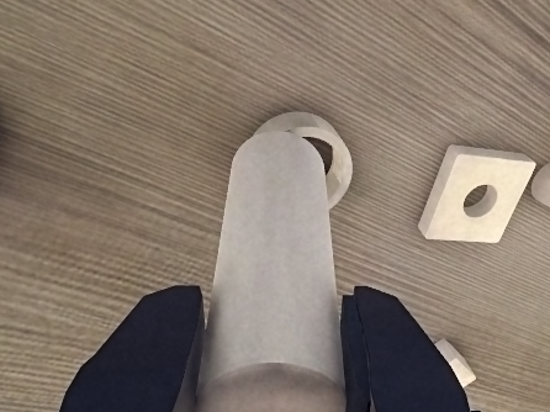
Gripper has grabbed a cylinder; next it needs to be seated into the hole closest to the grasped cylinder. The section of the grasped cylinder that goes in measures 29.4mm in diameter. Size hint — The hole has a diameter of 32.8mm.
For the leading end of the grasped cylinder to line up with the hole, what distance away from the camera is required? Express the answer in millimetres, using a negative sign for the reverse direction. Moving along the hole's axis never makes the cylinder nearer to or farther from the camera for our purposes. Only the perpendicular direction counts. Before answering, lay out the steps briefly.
Leading end at x=278, y=171, hole at x=303, y=176
Gap along the axis ≈ 32.3 mm
Pushed straight in, it lands at x=261, y=131
Its miss has a component of 58.6 px towards the camera
Scale that way ≈ 2.39 px/mm
Offset = 58.6 / 2.39 = 24.5 mm
Answer: 24.5
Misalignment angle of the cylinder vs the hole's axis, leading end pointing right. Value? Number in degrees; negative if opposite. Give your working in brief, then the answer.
Leading end at x=278, y=171
50 mm back along its center line: x=275, y=275
If it were straight, that would be at x=317, y=263
The difference has a component of 43.5 px left
At about 4.02 px/mm, that's 43.5 / 4.02 = 10.8 mm
Its tail end leans asin(10.8 / 50) = 12° that way, so its leading end points right
Answer: 12
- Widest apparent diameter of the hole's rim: 83 px
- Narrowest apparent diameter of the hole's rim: 72 px
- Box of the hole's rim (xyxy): [261, 137, 343, 211]
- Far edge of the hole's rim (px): x=317, y=208
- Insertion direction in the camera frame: [-0.30, -0.58, 0.76]
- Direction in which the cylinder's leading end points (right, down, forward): [-0.08, -0.64, 0.76]
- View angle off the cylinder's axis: 31°
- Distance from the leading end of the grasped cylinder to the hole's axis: 25.6 mm
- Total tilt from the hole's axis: 13°
